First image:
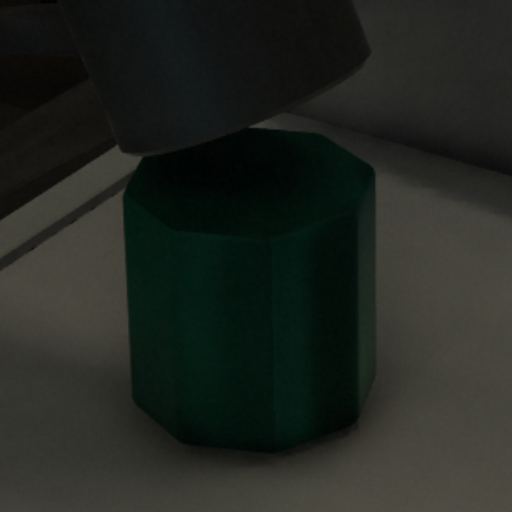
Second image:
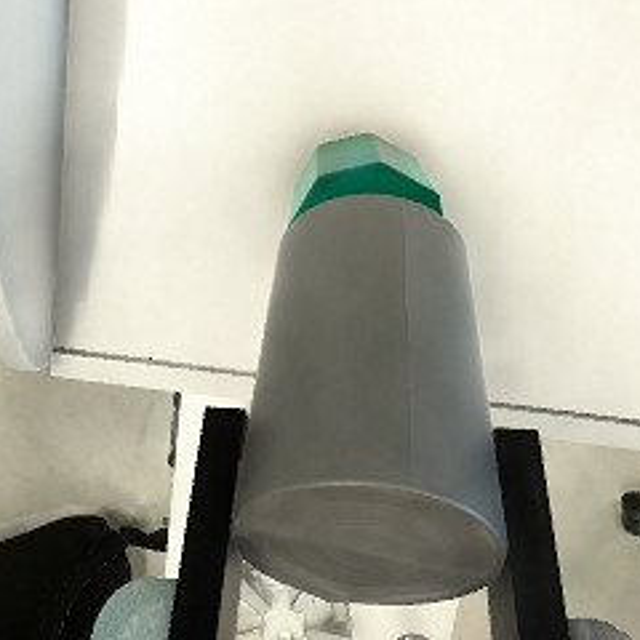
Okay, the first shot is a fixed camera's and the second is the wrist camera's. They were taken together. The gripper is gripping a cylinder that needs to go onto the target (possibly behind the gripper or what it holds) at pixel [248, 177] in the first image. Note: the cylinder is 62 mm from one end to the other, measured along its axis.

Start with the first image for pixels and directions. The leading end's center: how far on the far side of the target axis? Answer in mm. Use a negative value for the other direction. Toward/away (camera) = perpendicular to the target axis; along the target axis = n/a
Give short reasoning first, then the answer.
The first image: leading end at (247, 104), target at (248, 177)
The second image: leading end at (371, 262), target at (368, 243)
Let g be the gap along the axis, d the offset away from the first image's camera, and s the offset to the right in the first image
s ≈ 0.1 mm
In the first image it looks 11.6 mm out along the axis: 0.89 g + 0.46 d = 11.6
In the second image it looks -0.2 mm across the axis (right is positive): -0.96 d - 0.29 s = -0.2
Solving: g = 12.9 mm, d = 0.2 mm
Answer: +0.2
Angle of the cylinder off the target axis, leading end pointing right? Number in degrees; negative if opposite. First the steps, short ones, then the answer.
Leading end at (247, 104)
10 mm back along its center line: (224, 47)
If it were straight, that would be at (246, 47)
The difference has a component of 21.7 px left
At about 6.31 px/mm, that's 21.7 / 6.31 = 3.4 mm
Its rear end leans asin(3.4 / 10) = 20° that way, so its leading end points right
Answer: +20
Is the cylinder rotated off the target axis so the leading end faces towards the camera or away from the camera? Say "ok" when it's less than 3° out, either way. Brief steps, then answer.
If it were straight, the cylinder would be seen about 64° from end-on
It's seen about 81° from end-on
Its rear end leans 81 - 64 = 17° away from the camera, so its leading end points towards the camera
Answer: towards
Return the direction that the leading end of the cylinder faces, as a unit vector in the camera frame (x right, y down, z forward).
[0.37, 0.90, 0.24]
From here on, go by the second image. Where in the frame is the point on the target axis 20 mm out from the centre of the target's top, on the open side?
(374, 274)
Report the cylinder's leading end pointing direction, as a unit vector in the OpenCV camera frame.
[0.11, -0.62, 0.78]
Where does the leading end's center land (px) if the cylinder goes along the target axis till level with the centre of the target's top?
(367, 243)
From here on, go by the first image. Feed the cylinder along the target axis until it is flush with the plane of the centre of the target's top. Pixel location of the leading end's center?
(249, 177)
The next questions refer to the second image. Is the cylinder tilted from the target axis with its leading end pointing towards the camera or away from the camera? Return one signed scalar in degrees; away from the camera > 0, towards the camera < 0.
-24
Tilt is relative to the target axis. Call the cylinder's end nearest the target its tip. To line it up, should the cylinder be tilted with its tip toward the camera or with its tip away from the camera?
Tilt it 24° with its tip away from the camera.
